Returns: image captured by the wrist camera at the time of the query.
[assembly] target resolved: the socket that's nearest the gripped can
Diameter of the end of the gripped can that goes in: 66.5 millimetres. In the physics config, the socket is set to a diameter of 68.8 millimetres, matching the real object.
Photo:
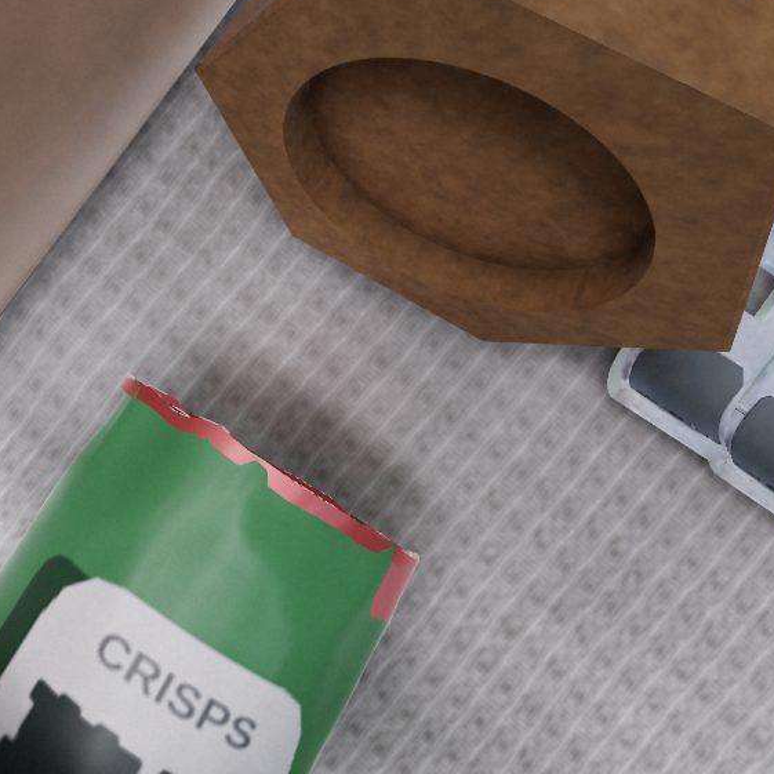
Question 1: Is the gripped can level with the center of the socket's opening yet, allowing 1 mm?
No
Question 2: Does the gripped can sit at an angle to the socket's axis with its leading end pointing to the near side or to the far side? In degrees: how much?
Near side, 6°
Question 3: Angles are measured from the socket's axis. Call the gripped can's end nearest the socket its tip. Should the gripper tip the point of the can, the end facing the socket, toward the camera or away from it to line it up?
Away from it
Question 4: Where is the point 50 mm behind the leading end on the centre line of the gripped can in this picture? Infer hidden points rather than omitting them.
(127, 707)
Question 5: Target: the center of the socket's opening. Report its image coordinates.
(445, 205)
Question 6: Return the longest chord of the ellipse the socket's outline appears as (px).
395 px
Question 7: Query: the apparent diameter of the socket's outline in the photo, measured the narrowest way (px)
216 px
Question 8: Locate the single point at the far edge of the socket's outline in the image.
(404, 273)
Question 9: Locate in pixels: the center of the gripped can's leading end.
(271, 456)
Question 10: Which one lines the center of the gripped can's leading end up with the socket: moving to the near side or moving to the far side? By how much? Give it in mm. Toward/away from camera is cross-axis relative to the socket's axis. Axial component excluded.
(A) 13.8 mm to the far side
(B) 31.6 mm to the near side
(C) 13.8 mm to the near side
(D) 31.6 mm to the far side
B
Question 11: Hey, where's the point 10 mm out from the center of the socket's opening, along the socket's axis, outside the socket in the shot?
(423, 247)
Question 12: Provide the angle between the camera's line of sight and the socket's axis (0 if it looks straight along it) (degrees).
58°
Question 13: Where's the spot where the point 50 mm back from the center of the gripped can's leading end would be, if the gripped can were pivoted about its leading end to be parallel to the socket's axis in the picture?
(127, 721)
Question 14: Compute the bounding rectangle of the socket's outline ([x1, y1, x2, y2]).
[283, 57, 655, 311]
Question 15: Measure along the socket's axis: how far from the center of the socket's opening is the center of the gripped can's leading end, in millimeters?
51.0 mm
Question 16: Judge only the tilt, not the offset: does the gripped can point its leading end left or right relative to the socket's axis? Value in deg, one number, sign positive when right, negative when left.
2
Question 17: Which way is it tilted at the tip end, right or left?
right
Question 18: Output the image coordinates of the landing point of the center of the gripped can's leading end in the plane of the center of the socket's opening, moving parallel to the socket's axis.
(380, 255)
